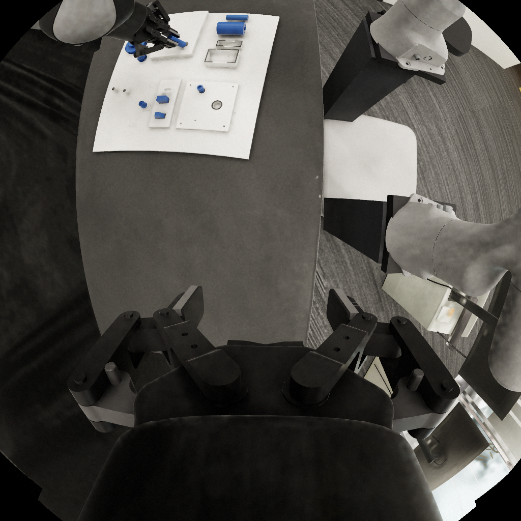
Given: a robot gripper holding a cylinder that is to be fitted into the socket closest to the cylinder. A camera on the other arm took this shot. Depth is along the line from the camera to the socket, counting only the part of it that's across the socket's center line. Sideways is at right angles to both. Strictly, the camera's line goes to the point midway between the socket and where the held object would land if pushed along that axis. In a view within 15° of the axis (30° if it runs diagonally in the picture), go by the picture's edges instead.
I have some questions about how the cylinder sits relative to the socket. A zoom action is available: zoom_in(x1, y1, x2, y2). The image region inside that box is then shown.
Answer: zoom_in(120, 0, 220, 100)
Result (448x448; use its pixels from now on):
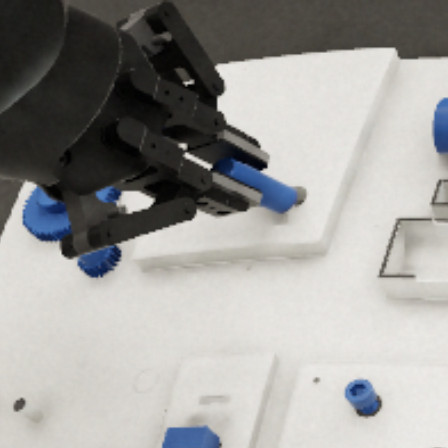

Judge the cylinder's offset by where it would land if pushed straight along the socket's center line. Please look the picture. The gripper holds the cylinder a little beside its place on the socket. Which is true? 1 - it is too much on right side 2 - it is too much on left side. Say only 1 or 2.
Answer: 2

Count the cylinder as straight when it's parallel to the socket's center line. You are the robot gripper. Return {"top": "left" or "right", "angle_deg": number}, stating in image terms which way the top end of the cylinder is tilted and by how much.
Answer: {"top": "left", "angle_deg": 21}

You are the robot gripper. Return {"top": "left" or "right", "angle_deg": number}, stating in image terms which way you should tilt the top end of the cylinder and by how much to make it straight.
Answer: {"top": "right", "angle_deg": 21}

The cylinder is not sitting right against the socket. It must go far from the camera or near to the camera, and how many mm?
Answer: Far from the camera, by 5.4 mm.

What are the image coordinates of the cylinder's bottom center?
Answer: (285, 200)

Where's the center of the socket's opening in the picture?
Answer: (290, 197)

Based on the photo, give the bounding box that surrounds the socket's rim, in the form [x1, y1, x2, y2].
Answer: [274, 186, 307, 210]

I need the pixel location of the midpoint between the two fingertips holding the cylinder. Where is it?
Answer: (240, 180)

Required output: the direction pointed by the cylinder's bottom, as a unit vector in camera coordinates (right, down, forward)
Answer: [0.32, -0.45, 0.84]

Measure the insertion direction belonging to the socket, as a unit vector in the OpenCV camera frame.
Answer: [0.02, -0.28, 0.96]

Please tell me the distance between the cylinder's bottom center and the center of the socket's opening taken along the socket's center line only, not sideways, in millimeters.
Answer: 5.9

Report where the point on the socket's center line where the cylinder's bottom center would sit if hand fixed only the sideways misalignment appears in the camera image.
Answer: (287, 191)
